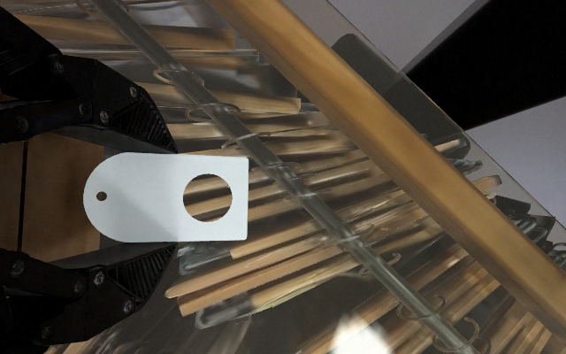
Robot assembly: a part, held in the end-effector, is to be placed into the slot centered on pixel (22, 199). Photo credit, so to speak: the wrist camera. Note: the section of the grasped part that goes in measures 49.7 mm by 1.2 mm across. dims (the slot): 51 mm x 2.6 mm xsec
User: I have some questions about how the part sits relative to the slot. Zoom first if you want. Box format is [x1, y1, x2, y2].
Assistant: [0, 40, 310, 350]
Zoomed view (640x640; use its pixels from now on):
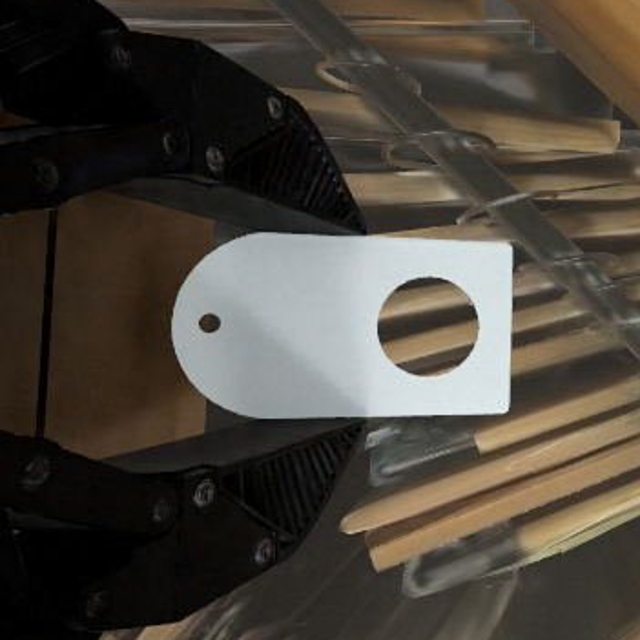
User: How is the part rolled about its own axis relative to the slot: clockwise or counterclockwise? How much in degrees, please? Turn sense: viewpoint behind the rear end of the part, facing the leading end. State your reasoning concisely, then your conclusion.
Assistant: Across its leading end, its midline runs from (170, 355) to (174, 290)
Matched to the slot, that would run from (170, 355) to (174, 290)
So it's rolled about 0°
Answer: 0 degrees
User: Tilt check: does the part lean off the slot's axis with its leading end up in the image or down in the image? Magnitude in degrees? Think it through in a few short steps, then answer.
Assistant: Leading end at (172, 322)
50 mm back along its center line: (374, 325)
If it were straight, that would be at (369, 324)
The difference has a component of 0.7 px down in the image
At about 3.71 px/mm, that's 0.7 / 3.71 = 0.2 mm
Its rear end leans asin(0.2 / 50) = 0° that way
Answer: 0 degrees
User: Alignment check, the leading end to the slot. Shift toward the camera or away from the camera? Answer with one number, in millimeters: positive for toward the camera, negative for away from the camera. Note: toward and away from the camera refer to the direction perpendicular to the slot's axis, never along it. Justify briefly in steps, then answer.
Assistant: Leading end at (172, 322), slot at (46, 330)
Gap along the axis ≈ 8.7 mm
Pushed straight in, it lands at (137, 322)
Its miss has a component of 89.5 px away from the camera
Scale that way ≈ 2.74 px/mm
Offset = 89.5 / 2.74 = 32.7 mm
Answer: 32.7
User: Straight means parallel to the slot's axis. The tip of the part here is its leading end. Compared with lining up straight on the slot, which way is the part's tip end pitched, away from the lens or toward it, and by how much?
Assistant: Toward the lens, 13°
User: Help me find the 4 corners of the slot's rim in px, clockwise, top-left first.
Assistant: (49, 208), (58, 210), (43, 453), (34, 455)
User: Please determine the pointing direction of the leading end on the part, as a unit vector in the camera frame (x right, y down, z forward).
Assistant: [-0.96, -0.03, -0.29]
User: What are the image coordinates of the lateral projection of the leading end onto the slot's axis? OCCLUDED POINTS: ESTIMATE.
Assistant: (89, 330)
